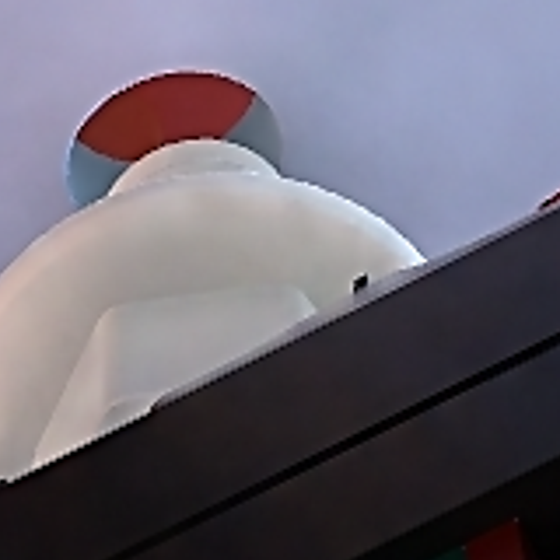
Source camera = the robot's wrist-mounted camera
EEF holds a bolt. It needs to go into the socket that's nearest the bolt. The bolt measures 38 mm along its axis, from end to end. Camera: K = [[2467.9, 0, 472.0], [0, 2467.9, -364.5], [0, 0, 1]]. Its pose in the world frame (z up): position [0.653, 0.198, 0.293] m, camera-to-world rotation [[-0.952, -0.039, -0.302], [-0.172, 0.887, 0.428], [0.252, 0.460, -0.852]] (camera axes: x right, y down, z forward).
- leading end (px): (198, 212)
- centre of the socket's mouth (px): (175, 159)
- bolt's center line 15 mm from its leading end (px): (208, 320)
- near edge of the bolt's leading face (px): (181, 133)
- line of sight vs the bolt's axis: 28°
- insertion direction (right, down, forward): [-0.25, -0.46, 0.85]
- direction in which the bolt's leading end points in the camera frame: [-0.15, -0.25, 0.96]
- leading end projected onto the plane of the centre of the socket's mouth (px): (194, 195)
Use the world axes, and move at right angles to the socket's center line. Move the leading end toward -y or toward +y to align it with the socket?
-y
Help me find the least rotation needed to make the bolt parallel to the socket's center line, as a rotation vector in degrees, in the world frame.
[-12, -8, 0]
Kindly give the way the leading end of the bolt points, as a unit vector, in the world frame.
[-0.13, 0.21, -0.97]
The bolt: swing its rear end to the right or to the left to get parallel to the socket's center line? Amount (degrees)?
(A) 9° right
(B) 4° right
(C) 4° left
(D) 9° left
B
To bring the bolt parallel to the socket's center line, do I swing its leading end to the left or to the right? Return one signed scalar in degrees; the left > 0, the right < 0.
4
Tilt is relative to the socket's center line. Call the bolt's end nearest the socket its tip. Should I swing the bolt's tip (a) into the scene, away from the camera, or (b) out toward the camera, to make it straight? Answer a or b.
b
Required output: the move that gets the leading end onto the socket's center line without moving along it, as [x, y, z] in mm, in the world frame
[1.8, -3.3, 0.0]
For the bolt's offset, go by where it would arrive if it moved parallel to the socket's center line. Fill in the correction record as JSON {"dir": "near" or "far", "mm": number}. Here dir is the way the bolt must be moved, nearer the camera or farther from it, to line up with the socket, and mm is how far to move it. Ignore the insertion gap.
{"dir": "near", "mm": 3.7}
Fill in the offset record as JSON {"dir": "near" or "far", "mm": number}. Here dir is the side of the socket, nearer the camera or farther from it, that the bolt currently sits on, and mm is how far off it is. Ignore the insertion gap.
{"dir": "far", "mm": 3.7}
